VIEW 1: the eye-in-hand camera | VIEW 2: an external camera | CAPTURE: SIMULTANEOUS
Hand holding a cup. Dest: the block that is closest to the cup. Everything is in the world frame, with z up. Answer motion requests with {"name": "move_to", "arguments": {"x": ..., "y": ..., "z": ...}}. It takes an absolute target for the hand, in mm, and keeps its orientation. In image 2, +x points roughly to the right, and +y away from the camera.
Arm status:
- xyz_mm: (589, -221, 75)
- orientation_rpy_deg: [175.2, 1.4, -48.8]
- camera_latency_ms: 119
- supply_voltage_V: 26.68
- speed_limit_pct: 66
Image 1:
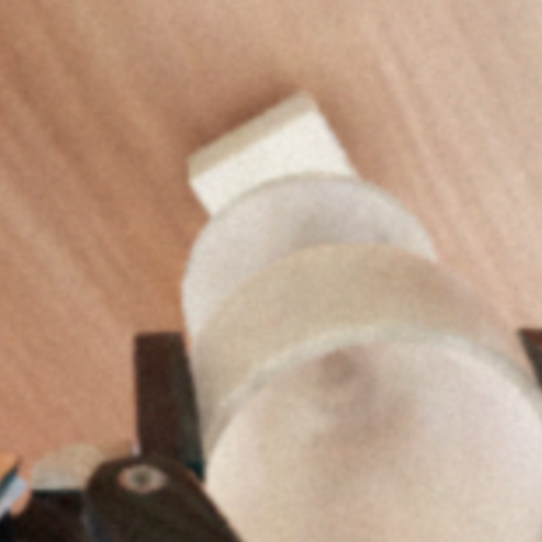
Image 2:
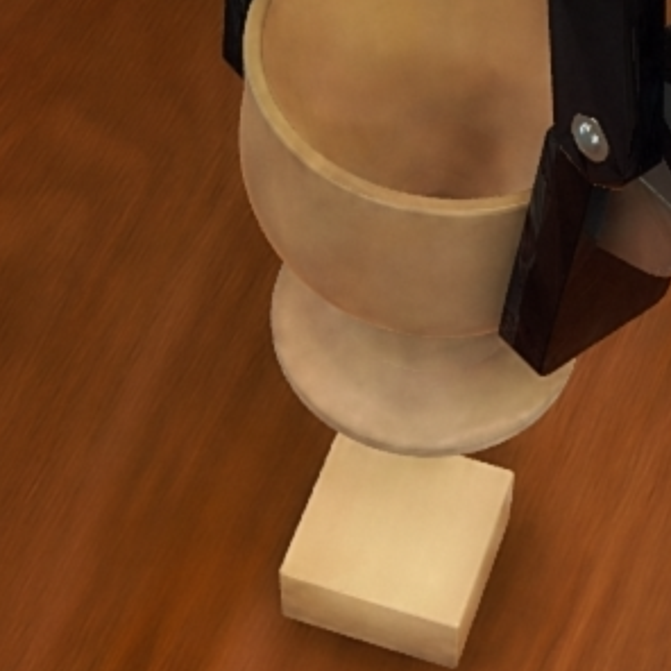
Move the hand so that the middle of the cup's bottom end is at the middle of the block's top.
{"name": "move_to", "arguments": {"x": 587, "y": -225, "z": 29}}
